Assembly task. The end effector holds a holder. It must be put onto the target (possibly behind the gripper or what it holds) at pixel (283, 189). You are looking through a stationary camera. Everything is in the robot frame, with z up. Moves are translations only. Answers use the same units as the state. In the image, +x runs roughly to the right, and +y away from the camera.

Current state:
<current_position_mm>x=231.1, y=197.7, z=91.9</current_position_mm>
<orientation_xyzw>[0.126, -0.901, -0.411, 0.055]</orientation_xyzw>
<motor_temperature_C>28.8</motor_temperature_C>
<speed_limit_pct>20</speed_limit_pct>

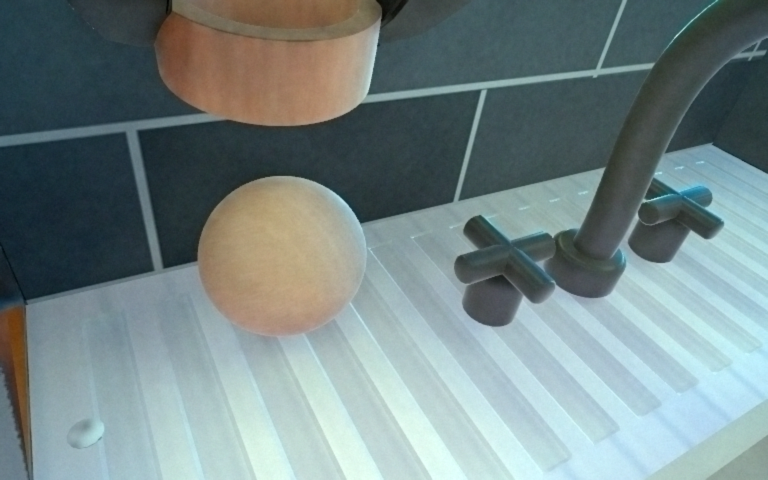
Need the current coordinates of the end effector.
x=231.1, y=197.7, z=91.9
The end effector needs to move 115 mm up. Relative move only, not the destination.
x=0.0, y=0.0, z=115.0
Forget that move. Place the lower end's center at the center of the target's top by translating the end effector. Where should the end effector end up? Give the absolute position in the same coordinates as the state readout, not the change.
x=234.0, y=196.6, z=63.8
